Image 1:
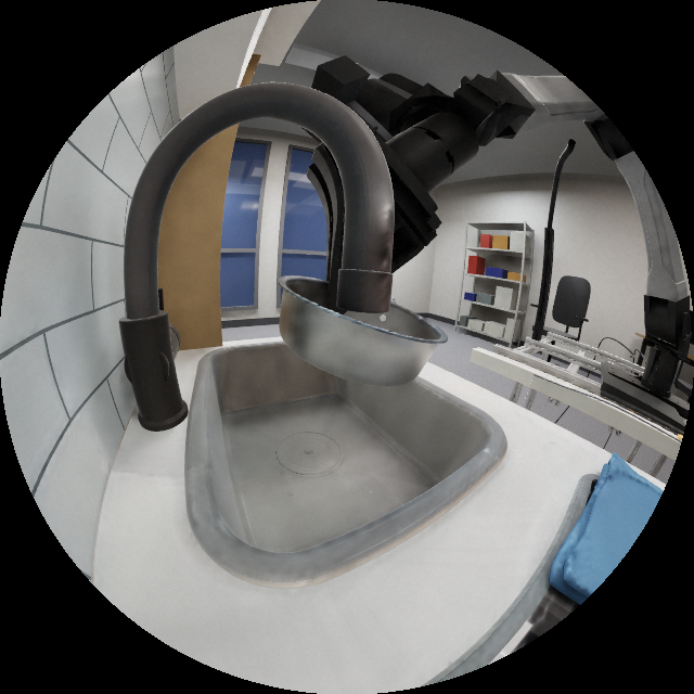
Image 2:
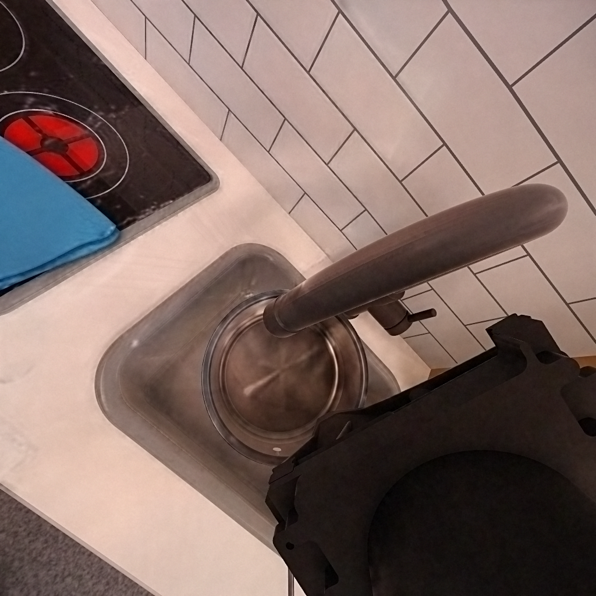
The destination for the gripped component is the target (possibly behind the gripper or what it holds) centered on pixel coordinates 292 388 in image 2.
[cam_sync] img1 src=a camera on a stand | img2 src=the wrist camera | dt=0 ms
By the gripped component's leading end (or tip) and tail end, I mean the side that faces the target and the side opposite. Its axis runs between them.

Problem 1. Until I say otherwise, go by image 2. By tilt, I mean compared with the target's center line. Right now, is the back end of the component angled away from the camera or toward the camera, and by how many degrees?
Toward the camera, 15 degrees
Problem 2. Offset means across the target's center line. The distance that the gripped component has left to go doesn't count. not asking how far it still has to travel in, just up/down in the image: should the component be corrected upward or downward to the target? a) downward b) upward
a
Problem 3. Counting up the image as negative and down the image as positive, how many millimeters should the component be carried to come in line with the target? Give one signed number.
+13.0 mm
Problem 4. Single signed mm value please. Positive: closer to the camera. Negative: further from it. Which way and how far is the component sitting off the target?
27.4
